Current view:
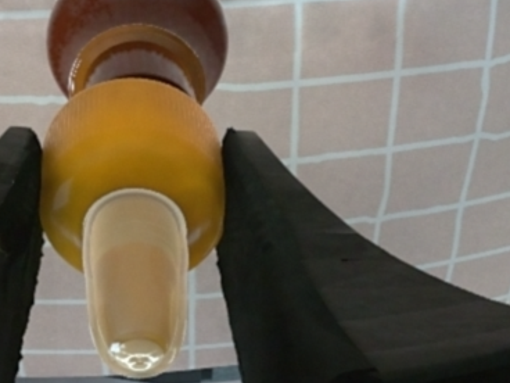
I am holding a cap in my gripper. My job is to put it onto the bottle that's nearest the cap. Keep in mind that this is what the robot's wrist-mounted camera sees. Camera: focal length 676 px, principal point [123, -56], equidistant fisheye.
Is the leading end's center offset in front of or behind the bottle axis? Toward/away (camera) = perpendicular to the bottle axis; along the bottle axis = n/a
In front
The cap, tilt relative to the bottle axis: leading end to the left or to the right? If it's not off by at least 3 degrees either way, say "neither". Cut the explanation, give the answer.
neither
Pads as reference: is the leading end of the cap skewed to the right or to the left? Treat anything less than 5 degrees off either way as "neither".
neither
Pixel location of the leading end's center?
[131, 157]
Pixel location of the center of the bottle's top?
[139, 127]
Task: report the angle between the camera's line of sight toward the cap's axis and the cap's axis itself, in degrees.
30 degrees
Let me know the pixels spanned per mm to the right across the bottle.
4.9
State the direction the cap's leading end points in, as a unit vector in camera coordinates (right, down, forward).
[0.01, -0.21, 0.98]
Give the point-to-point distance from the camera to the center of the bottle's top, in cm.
14.0 cm
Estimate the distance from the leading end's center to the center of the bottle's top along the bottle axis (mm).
16.7 mm
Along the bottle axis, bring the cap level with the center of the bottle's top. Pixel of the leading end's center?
[131, 115]
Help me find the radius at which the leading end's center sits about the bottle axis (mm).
3.2 mm
